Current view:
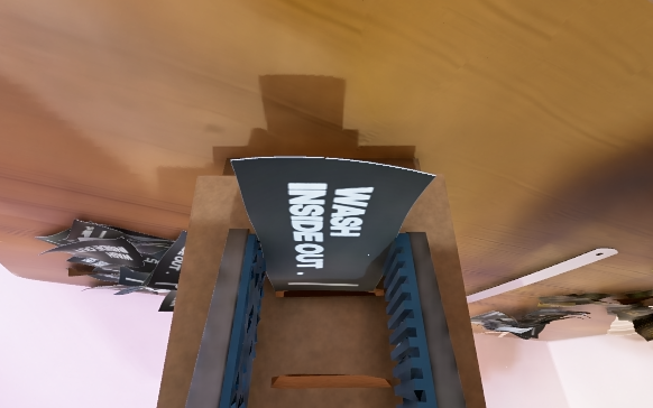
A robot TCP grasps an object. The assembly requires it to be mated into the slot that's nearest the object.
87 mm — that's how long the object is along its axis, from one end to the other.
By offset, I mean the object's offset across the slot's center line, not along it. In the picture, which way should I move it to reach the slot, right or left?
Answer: right
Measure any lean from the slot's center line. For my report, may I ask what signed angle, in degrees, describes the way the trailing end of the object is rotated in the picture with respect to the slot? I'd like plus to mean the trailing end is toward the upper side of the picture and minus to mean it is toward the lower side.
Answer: +12.2°
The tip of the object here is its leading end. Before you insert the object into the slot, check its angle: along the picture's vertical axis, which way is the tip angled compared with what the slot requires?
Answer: Down
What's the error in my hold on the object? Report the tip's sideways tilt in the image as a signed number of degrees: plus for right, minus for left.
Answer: -1.5°
